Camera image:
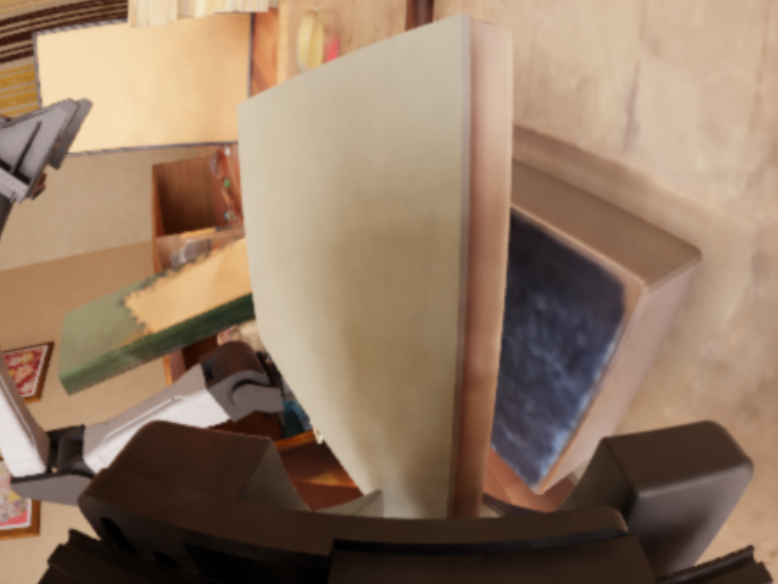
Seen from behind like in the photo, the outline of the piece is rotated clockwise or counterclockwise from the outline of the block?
counterclockwise
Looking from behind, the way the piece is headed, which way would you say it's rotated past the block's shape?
Counterclockwise.
